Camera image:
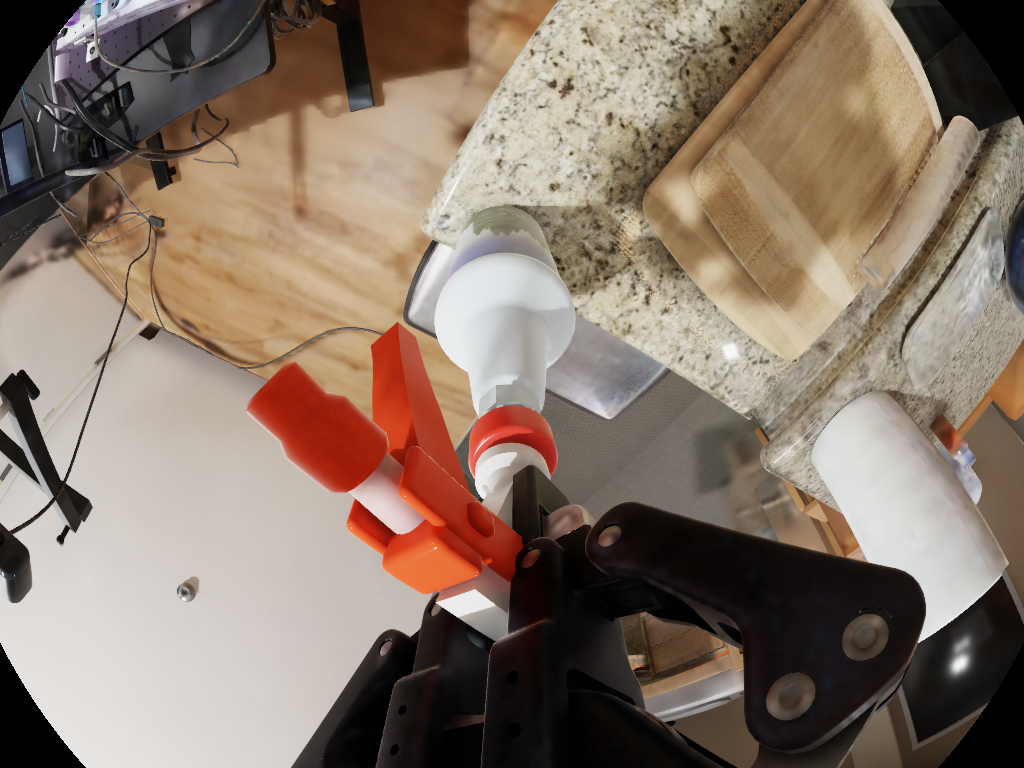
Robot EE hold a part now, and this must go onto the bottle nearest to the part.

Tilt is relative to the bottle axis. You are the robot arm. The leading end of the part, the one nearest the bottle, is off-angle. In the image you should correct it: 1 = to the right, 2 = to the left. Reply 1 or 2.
1

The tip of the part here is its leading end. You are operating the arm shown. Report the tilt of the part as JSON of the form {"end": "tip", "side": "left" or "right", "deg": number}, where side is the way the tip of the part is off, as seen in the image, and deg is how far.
{"end": "tip", "side": "left", "deg": 2.1}

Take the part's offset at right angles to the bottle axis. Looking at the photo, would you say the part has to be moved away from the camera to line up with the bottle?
Yes

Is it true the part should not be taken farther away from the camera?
No

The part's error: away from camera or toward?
Toward the camera.

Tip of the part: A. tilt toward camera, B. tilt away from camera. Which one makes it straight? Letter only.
A

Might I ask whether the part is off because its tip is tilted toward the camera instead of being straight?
No

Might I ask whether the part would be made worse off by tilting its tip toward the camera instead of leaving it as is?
No
